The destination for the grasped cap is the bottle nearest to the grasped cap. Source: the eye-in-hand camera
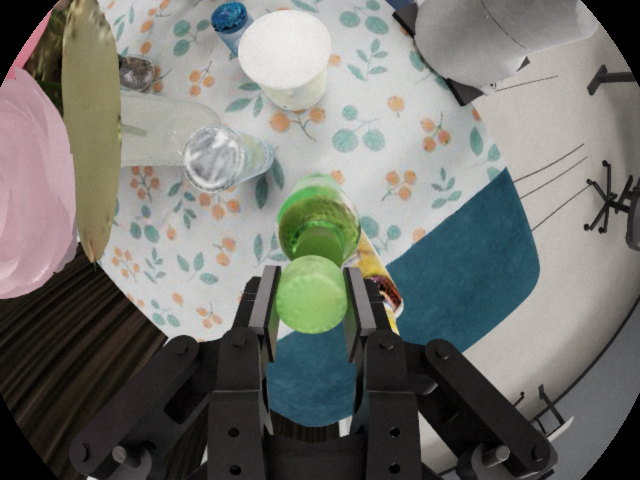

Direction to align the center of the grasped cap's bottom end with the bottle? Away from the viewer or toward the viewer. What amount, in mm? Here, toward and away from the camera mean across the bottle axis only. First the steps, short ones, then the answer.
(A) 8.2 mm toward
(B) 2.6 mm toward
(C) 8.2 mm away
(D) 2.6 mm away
Leading end at (312,284), bottle at (318,258)
Gap along the axis ≈ 23.4 mm
Pushed straight on, it lands at (312,263)
Its miss has a component of 4.5 px away from the viewer
Scale that way ≈ 1.7 px/mm
Offset = 4.5 / 1.7 = 2.6 mm
Final answer: B
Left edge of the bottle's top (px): (294,258)
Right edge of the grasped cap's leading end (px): (344,284)
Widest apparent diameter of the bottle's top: 49 px
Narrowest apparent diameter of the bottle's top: 44 px
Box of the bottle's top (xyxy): [294, 235, 343, 279]
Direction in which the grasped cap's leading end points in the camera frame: [0.00, -0.33, 0.95]
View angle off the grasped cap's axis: 30°
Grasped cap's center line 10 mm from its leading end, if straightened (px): (311,296)
